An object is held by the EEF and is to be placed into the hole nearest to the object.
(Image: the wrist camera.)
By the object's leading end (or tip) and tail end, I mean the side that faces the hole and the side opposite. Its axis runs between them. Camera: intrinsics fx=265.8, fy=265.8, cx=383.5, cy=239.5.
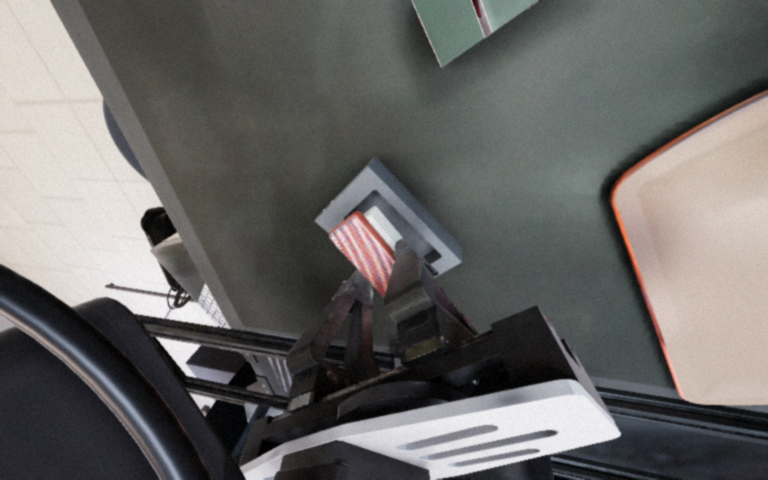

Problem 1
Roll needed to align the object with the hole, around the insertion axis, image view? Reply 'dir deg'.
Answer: ccw 4

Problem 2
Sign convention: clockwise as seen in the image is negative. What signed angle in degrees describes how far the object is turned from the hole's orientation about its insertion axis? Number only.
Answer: -4

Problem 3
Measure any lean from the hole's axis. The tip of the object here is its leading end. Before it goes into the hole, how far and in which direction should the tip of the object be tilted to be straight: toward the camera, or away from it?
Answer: 8° toward the camera

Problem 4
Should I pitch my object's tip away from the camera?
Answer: No.

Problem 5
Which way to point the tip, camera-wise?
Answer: Toward the camera.

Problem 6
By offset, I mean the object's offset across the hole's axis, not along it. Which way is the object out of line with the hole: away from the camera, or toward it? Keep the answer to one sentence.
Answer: It is out of line away from the camera.
